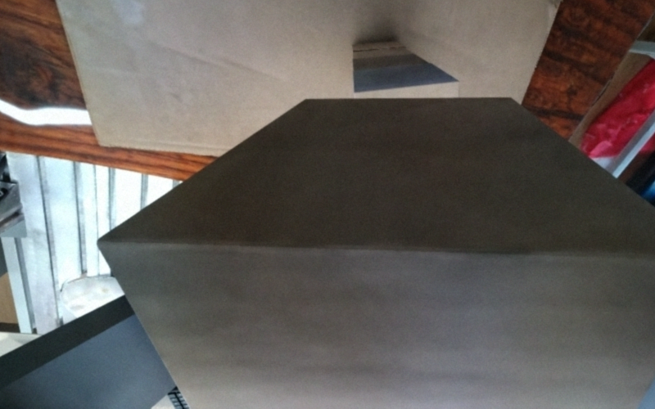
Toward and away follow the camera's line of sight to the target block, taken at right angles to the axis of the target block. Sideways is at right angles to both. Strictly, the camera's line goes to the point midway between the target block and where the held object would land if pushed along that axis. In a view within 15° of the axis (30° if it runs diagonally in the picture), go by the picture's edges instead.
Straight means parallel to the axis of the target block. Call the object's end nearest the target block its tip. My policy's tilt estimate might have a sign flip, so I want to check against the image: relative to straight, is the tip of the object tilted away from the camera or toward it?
The tip is tilted away from the camera.
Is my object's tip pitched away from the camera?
Yes.
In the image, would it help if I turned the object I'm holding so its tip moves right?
No
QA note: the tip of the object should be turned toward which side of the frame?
Left
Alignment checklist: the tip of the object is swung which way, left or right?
right
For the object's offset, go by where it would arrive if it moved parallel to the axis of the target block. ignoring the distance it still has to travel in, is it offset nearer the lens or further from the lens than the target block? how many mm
nearer the lens, 18.9 mm
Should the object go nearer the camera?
No
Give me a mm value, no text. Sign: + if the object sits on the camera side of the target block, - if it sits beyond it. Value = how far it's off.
18.9
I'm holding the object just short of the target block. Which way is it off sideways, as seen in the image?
Left.
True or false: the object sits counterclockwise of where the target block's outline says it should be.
False.
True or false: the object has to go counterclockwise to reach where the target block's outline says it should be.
True.
